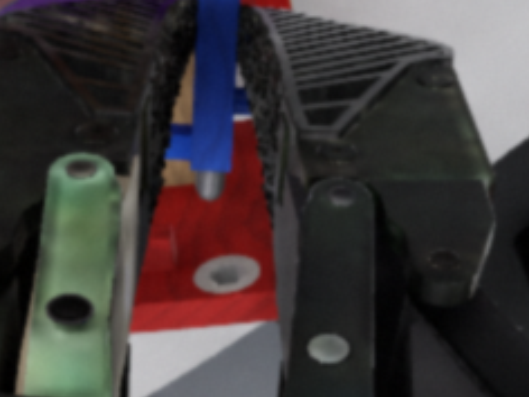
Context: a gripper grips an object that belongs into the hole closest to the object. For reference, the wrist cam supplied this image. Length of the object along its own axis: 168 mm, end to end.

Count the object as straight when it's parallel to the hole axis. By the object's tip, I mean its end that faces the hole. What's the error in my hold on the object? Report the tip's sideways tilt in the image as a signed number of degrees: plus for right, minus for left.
-11°
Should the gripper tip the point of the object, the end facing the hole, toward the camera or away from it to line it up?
Toward the camera
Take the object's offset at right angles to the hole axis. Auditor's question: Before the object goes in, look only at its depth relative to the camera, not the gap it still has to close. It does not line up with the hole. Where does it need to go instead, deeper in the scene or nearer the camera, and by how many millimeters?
Deeper in the scene, 8.6 mm
